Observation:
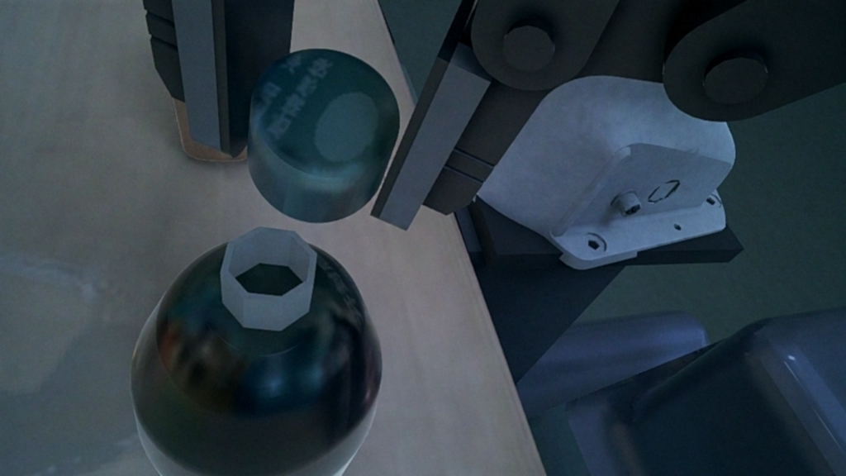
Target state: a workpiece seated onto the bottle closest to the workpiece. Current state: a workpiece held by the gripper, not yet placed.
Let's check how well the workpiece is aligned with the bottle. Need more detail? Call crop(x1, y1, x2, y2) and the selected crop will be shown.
crop(200, 0, 520, 320)
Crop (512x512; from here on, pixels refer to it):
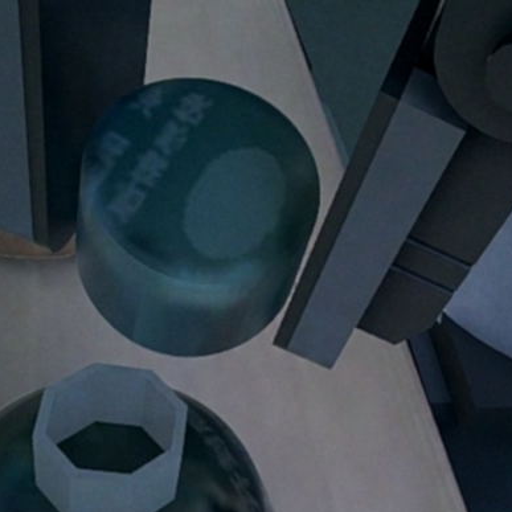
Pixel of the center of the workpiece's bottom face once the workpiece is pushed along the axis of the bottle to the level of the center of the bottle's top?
[168, 410]
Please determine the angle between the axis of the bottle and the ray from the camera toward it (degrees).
35°
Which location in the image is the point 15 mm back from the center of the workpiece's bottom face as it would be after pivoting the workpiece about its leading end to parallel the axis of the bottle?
[204, 146]
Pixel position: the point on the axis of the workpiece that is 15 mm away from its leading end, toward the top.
[204, 176]
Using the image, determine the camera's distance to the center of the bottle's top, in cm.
11.5 cm
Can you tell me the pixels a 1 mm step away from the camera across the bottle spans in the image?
6.3
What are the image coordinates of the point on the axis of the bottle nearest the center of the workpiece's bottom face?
[120, 266]
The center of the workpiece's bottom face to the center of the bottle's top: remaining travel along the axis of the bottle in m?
0.0281 m
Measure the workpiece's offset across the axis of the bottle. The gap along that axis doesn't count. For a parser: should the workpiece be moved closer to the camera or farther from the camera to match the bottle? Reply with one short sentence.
It should be moved closer to the camera.
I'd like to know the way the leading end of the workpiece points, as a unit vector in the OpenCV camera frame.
[-0.27, 0.39, 0.88]
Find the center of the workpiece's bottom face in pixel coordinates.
[189, 259]
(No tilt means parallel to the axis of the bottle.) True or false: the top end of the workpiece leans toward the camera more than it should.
True
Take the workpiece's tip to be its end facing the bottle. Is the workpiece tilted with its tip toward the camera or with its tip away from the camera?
It's tilted 15° with its tip away from the camera.
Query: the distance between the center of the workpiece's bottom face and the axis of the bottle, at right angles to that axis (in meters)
0.0074 m
